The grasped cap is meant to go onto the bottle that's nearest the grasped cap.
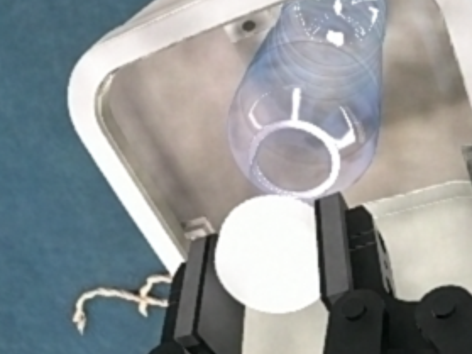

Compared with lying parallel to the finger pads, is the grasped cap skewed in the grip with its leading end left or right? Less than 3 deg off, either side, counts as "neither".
neither
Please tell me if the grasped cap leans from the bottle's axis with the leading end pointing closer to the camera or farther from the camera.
farther
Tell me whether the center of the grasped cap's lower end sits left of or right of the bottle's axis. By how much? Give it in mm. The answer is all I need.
1.9 mm right
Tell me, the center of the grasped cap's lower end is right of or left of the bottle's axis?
right
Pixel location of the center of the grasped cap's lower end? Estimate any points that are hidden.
(276, 245)
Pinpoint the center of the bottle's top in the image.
(293, 162)
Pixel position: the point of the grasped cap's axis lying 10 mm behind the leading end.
(273, 266)
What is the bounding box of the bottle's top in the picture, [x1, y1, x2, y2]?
[247, 120, 340, 200]
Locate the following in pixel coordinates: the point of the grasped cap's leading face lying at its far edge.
(264, 289)
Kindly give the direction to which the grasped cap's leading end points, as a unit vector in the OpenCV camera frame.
[0.05, -0.45, 0.89]
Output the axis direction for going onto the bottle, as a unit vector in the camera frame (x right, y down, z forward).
[0.13, -0.57, 0.81]
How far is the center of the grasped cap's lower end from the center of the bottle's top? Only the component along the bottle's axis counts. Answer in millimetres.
41.0 mm
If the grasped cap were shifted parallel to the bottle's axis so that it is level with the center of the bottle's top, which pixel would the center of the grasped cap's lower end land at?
(299, 164)
